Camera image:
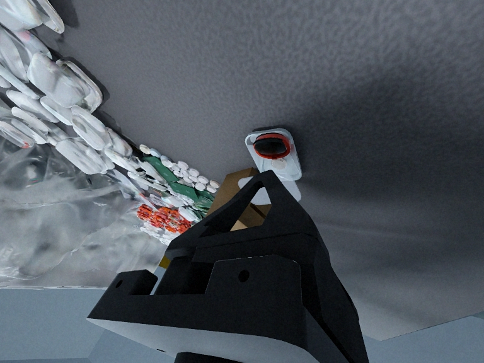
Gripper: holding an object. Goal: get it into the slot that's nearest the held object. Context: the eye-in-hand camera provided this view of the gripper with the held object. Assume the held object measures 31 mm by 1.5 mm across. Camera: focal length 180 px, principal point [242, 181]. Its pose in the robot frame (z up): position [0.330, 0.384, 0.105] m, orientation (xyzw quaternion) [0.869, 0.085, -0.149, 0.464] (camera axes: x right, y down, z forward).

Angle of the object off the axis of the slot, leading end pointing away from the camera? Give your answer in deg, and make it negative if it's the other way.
-7

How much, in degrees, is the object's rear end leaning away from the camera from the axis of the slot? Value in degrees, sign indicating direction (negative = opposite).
+7

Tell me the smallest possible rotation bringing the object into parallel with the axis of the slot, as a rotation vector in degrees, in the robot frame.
[2, -3, 6]

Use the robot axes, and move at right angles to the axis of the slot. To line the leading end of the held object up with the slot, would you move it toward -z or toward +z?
+z

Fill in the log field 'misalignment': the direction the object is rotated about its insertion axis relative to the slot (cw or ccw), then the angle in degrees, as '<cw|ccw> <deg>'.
cw 7

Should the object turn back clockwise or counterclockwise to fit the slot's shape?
counterclockwise

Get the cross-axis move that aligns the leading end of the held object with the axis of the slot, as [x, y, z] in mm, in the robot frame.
[19.1, -21.1, 3.8]

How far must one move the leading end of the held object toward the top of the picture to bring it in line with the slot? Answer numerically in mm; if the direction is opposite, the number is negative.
-20

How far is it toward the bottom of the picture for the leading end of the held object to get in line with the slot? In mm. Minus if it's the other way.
+20

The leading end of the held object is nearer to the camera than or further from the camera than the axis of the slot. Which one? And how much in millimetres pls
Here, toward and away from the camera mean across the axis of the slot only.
21 mm nearer

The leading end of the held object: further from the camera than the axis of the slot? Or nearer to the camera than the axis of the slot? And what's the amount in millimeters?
21 mm nearer
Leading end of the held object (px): [244, 193]
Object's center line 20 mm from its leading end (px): [264, 190]
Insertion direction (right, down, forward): [-0.70, 0.16, 0.69]
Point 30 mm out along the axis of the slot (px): [289, 212]
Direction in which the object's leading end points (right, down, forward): [-0.79, 0.14, 0.60]
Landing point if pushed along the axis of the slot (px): [243, 193]
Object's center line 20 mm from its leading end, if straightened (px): [262, 190]
